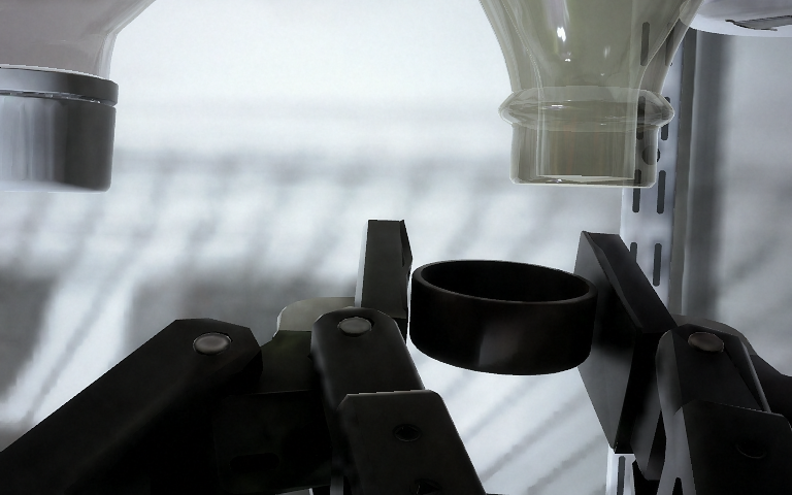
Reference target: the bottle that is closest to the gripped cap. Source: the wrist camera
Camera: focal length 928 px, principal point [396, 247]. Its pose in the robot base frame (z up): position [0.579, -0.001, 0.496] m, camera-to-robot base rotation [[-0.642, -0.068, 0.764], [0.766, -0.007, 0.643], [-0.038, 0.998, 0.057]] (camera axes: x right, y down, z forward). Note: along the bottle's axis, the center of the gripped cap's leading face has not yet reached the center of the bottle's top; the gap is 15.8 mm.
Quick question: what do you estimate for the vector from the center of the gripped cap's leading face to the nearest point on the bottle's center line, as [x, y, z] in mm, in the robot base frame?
[-2.6, 15.1, 0.0]

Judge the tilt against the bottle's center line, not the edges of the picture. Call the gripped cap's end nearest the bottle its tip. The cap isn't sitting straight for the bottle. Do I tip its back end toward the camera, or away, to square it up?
Toward

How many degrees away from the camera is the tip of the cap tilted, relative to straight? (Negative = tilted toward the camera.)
-8°

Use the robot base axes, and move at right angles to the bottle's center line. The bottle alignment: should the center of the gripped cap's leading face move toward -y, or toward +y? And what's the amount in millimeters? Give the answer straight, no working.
15.1 mm +y

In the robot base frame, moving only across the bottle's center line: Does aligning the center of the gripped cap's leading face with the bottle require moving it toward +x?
No

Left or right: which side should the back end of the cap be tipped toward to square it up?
Right

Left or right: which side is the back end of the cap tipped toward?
Left

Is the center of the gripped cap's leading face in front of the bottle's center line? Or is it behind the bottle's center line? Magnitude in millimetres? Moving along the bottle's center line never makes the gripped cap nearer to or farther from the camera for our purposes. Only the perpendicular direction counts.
Hard to tell from this view: somewhere between 17.0 mm in front and 1.0 mm behind. A closer look or another angle would help.

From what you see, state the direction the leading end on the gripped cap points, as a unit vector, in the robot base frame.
[-0.13, -0.08, -0.99]

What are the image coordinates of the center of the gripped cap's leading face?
[504, 279]

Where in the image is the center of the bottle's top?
[580, 186]

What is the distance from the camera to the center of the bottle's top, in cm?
16.2 cm

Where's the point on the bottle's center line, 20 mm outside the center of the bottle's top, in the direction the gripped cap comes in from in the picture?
[575, 302]

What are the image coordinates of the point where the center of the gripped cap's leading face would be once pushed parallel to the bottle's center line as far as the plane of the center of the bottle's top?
[508, 182]

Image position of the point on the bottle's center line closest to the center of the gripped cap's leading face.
[576, 278]

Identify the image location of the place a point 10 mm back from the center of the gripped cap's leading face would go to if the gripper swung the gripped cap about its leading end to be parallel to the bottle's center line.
[501, 340]
